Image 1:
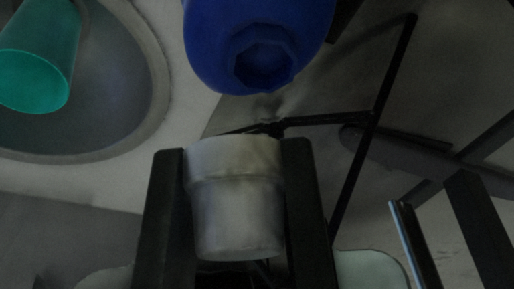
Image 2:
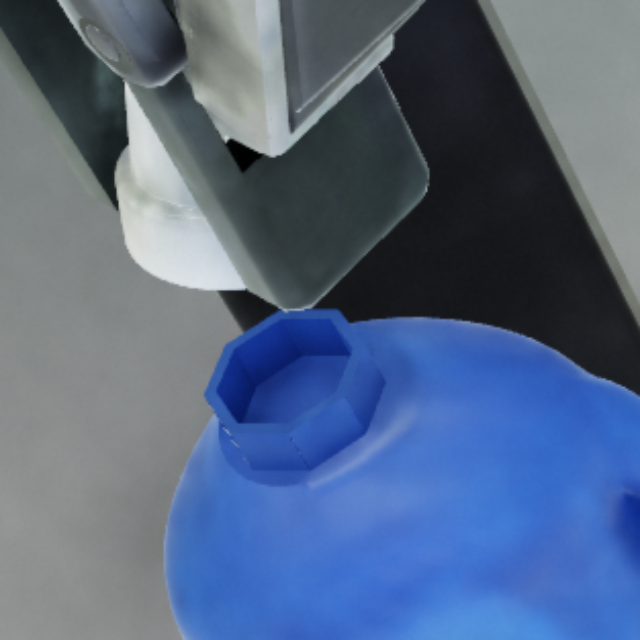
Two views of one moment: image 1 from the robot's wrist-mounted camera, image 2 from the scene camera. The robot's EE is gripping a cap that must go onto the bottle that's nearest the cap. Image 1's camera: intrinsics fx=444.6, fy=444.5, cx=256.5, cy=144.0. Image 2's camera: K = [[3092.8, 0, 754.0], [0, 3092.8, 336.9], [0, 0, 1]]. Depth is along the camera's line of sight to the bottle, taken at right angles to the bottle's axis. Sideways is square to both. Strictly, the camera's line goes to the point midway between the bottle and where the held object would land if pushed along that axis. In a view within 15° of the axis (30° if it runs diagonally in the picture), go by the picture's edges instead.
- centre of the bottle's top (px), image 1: (263,67)
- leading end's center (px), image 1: (235,152)
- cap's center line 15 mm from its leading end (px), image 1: (238,216)
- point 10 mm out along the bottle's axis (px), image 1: (265,92)
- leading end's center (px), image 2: (242,227)
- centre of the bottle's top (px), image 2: (283,370)
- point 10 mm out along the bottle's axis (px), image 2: (248,313)
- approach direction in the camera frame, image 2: [0.28, 0.64, 0.72]
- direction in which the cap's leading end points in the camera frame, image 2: [0.02, 0.82, 0.57]
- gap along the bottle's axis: 27 mm
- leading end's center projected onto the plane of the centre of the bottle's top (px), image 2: (339,388)
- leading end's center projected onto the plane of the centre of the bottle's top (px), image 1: (233,75)

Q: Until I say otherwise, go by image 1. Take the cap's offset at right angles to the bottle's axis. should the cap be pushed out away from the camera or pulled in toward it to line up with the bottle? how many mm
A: pulled in toward the camera, 2 mm

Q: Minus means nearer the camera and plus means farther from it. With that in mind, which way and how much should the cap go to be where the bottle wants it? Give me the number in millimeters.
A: -2 mm

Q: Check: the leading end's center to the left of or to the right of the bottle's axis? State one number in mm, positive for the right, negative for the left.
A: -8

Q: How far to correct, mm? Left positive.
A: -8 mm

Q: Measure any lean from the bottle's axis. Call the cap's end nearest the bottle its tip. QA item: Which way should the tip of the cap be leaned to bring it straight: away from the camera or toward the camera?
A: The tip should be leaned 20.2° away from the camera.

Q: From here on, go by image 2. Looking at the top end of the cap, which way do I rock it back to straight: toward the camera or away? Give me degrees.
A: Toward the camera, 5.3°

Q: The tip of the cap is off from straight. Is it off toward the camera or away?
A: toward
